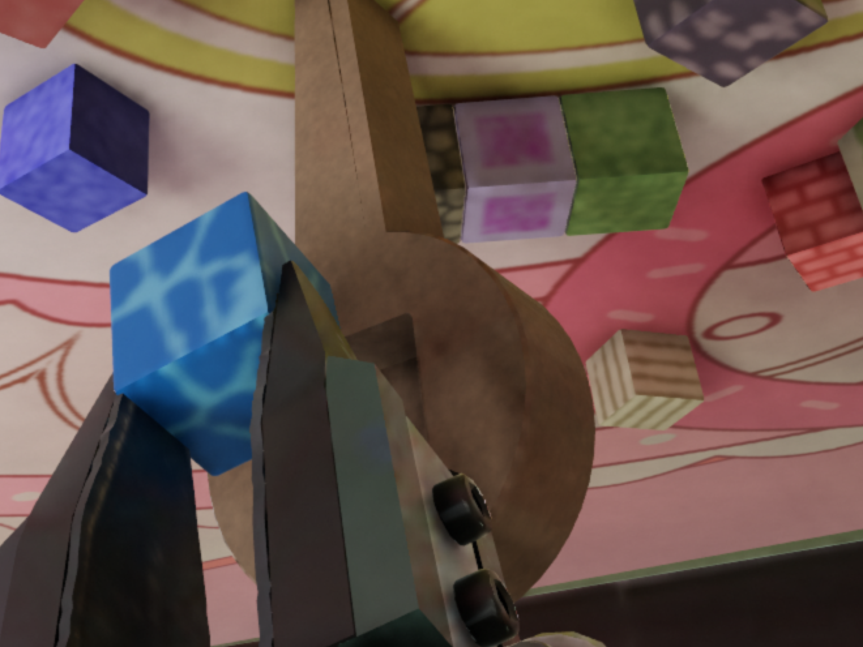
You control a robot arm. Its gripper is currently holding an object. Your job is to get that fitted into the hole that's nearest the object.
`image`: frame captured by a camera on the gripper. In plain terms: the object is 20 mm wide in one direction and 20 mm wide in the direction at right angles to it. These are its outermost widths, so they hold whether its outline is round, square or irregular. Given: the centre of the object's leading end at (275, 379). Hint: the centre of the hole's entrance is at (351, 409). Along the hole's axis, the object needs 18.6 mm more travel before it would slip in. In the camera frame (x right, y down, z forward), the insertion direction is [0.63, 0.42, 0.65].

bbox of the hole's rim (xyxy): [284, 310, 430, 509]
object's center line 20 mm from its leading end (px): (181, 286)
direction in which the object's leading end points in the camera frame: [0.53, 0.61, 0.59]
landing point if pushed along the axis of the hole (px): (364, 423)
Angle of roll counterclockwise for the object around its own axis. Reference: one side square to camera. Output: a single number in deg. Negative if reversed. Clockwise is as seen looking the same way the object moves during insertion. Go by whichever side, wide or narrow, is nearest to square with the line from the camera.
-26
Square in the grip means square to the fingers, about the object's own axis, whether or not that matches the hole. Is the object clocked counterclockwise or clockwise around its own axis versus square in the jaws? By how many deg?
clockwise, 1°
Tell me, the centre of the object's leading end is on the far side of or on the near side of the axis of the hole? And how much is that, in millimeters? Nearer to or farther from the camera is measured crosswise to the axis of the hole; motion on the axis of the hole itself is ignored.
near side, 2.9 mm
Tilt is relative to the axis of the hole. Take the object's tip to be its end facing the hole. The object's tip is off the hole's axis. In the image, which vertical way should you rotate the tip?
Up
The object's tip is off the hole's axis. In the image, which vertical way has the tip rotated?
Down
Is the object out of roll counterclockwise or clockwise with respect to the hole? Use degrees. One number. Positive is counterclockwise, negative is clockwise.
13
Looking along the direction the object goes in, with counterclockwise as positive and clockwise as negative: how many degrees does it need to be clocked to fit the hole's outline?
-13°
